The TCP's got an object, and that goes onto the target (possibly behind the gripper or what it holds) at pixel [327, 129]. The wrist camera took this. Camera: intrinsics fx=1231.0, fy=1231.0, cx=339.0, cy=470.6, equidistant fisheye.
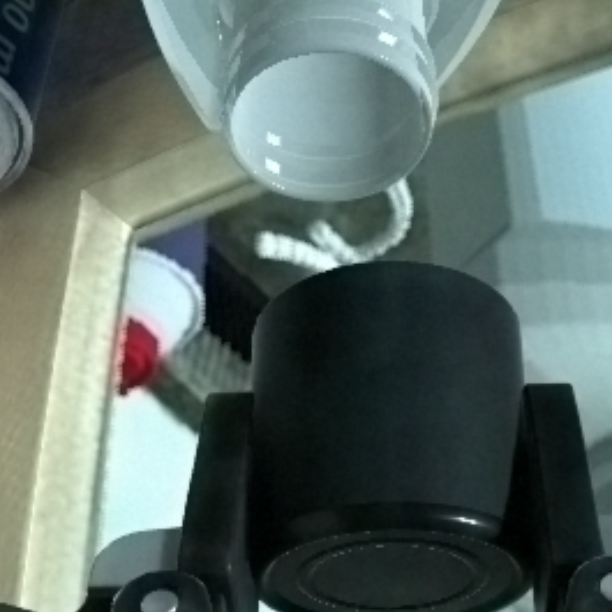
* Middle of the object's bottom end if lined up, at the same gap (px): (328, 278)
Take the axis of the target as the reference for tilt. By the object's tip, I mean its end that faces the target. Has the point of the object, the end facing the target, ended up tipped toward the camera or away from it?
Toward the camera
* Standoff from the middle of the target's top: 33 mm
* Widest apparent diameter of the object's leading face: 268 px
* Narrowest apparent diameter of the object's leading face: 149 px
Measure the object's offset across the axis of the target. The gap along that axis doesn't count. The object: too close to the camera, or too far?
Too far
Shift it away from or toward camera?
Toward
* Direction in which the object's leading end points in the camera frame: [0.00, -0.88, 0.47]
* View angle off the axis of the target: 41°
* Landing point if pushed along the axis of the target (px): (380, 191)
